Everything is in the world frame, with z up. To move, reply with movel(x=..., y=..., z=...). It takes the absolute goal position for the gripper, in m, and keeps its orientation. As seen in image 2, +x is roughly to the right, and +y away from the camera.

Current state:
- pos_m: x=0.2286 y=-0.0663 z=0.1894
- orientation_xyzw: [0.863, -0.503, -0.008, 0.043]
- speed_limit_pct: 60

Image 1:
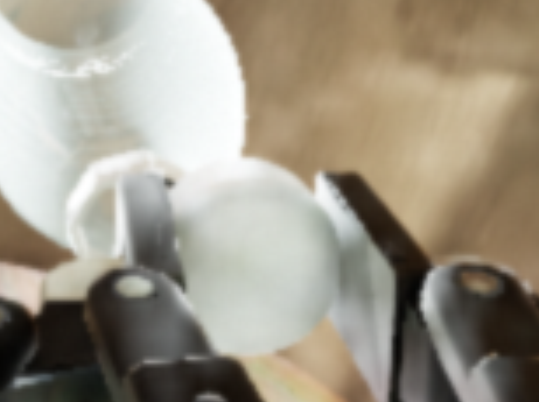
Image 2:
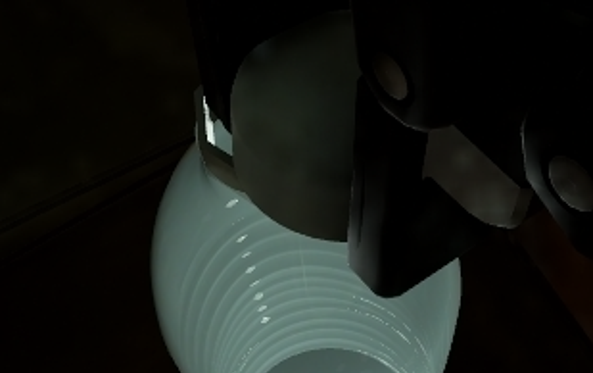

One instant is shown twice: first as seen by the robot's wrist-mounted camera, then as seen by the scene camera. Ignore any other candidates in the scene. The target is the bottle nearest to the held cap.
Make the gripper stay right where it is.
movel(x=0.2286, y=-0.0663, z=0.1894)
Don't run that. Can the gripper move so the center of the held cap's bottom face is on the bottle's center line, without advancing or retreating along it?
movel(x=0.2201, y=-0.0532, z=0.1894)
